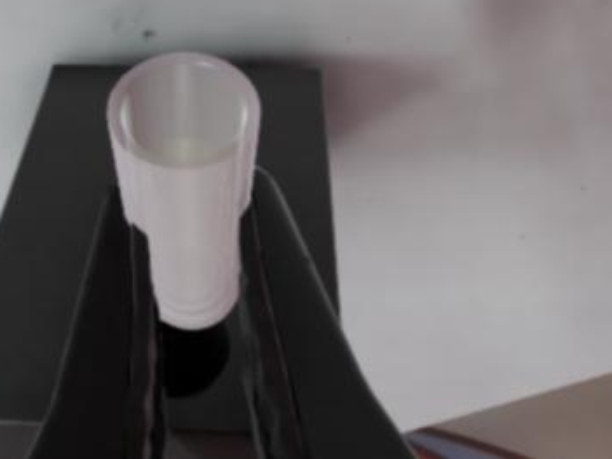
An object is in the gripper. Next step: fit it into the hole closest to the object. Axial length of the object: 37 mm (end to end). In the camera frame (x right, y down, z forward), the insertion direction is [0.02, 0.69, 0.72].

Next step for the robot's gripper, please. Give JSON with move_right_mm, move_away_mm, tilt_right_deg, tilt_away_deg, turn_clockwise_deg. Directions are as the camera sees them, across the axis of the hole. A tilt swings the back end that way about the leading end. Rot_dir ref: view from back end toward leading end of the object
{"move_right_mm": -3.0, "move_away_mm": 2.9, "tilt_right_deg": 0, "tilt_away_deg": 12, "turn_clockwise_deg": 0}
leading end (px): (189, 280)
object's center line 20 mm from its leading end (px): (187, 200)
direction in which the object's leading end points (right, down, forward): [0.00, 0.52, 0.85]
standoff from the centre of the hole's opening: 20 mm
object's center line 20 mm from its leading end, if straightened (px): (184, 173)
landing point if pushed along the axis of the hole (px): (194, 360)
